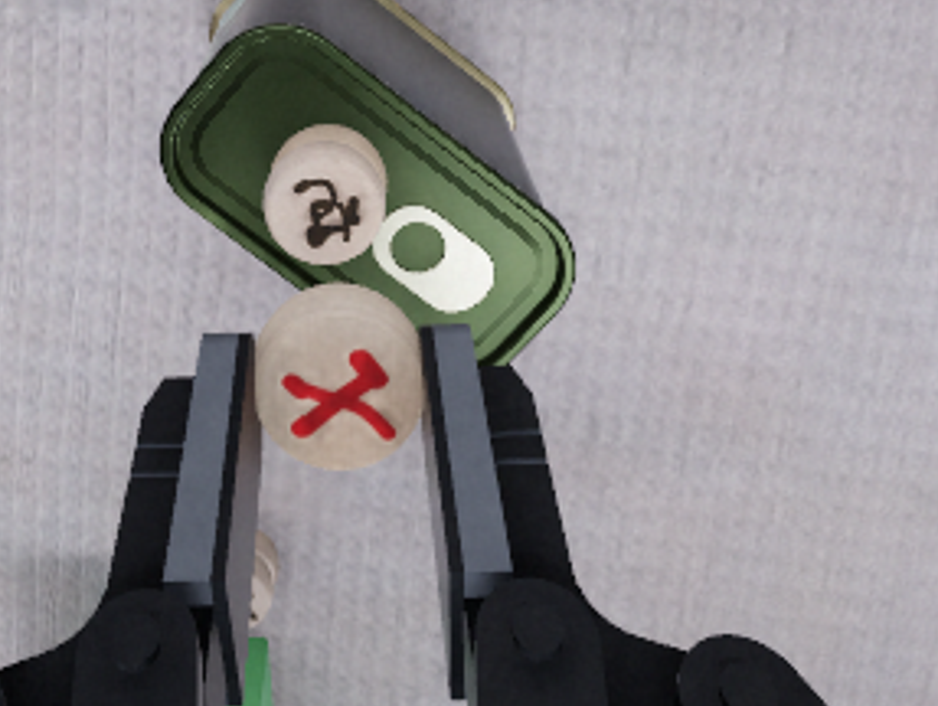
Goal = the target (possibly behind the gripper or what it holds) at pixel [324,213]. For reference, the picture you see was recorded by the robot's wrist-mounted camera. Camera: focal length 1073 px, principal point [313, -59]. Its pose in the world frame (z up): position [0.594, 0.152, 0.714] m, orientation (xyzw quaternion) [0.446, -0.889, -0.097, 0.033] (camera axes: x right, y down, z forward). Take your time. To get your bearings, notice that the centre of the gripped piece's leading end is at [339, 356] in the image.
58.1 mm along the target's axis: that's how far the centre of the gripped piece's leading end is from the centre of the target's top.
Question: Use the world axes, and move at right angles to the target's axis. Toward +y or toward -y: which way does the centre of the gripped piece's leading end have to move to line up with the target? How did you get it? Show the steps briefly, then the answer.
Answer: Move to the right ≈ -3.2 mm, along [-0.62, -0.79, 0.00]
Move further from the camera ≈ 6.0 mm, along [-0.79, 0.62, 0.00]
y: -3.2 × -0.79 + 6.0 × 0.62 = 6.2 mm
Answer: +y
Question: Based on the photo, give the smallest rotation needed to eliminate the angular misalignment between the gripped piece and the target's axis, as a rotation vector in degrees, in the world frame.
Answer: [-3, -3, 0]
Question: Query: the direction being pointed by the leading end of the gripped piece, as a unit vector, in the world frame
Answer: [-0.06, 0.05, -1.00]
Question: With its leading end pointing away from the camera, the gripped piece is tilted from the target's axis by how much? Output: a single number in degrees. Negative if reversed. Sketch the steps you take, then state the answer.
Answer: If it were straight, the gripped piece would be seen about 33° from end-on
It's seen about 29° from end-on
Its back end leans 33 - 29 = 4° nearer to the camera, so its leading end points further from the camera
Answer: 4
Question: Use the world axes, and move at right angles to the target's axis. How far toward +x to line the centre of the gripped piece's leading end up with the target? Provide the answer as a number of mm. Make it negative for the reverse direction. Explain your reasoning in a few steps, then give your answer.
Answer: Move to the right ≈ -3.2 mm, along [-0.62, -0.79, 0.00]
Move further from the camera ≈ 6.0 mm, along [-0.79, 0.62, 0.00]
x: -3.2 × -0.62 + 6.0 × -0.79 = -2.8 mm
Answer: -2.8
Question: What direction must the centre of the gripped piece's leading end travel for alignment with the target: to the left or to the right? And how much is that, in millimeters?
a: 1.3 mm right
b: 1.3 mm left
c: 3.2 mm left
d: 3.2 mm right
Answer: c
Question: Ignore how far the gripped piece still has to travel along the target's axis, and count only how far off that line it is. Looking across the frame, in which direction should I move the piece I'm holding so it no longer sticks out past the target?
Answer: To the left.
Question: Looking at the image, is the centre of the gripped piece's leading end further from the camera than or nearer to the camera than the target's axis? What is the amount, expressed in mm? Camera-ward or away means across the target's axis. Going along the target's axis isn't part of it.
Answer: Nearer, 6.0 mm
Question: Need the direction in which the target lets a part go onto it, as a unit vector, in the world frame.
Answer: [0.00, 0.00, -1.00]
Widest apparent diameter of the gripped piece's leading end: 163 px
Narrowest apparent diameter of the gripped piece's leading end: 152 px
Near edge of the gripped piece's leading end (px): [341, 278]
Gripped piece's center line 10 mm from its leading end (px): [338, 394]
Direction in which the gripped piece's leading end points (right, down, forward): [0.03, -0.13, 0.99]
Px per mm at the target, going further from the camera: 4.7
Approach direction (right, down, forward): [0.03, -0.20, 0.98]
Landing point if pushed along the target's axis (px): [340, 185]
